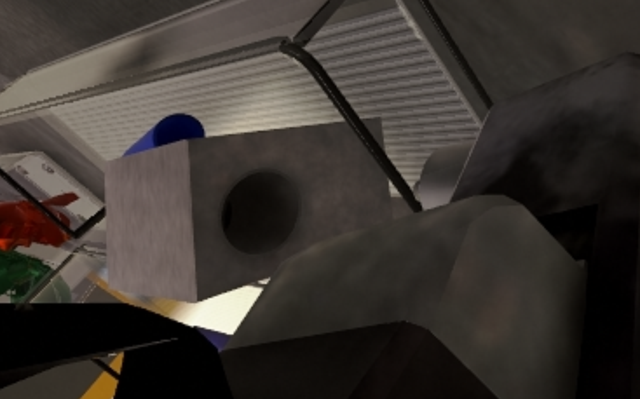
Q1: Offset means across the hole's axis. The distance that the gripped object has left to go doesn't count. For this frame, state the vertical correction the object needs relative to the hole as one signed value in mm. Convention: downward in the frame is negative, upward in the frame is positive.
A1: -1.6 mm

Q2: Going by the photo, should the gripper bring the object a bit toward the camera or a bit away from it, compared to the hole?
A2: A bit away from the camera, 0.8 mm.
